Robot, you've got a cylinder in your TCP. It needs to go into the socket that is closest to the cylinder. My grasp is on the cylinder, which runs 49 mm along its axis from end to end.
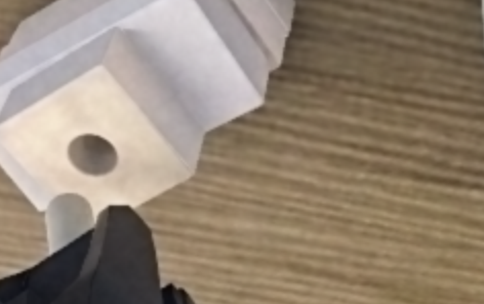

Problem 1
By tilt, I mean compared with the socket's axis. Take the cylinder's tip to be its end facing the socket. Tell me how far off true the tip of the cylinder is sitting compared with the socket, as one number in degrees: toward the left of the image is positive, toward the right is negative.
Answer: 13°

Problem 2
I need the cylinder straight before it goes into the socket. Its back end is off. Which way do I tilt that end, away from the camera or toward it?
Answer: Away from the camera.

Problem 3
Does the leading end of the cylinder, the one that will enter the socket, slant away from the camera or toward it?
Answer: away

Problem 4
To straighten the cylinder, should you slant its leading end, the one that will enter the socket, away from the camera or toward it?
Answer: toward

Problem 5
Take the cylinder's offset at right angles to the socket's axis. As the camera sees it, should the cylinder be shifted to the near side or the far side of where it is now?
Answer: the near side

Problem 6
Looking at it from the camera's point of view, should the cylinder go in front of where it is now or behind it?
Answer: front
